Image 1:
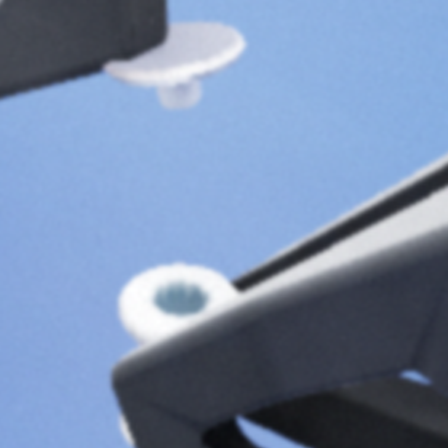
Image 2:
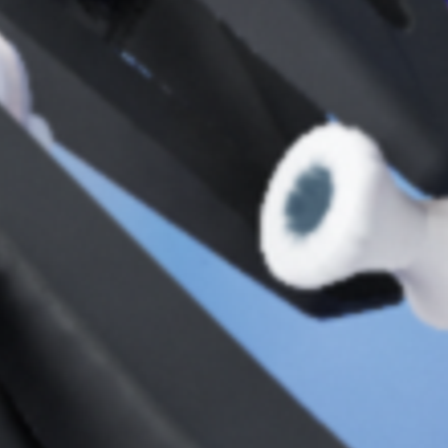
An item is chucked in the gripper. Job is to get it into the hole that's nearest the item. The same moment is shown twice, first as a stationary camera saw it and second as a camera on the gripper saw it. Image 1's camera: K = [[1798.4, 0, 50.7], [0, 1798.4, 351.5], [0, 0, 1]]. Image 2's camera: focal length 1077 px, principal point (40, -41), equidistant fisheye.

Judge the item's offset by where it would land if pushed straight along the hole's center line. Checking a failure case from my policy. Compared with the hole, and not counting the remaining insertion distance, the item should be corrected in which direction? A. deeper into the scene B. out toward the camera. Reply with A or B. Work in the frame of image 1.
B
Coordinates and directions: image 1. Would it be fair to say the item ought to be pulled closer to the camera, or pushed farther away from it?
pulled
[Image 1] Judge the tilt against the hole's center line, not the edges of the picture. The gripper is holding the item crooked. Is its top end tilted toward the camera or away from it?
away
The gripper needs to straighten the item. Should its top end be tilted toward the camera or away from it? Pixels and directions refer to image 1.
toward
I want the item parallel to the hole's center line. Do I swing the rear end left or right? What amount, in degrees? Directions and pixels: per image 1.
8 deg right
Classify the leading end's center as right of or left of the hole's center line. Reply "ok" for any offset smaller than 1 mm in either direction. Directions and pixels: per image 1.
ok
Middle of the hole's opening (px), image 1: (180, 299)
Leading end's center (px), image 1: (180, 103)
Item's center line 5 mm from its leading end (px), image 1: (174, 57)
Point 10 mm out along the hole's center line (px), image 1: (180, 223)
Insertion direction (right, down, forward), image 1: [0.05, 0.79, 0.61]
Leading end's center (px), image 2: (38, 147)
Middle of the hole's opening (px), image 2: (310, 201)
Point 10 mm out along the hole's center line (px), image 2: (206, 166)
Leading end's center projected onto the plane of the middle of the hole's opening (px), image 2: (300, 232)
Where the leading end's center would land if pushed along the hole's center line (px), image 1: (181, 286)
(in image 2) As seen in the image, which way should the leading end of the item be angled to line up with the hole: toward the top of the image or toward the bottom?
bottom
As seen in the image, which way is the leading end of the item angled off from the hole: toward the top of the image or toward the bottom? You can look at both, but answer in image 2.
top
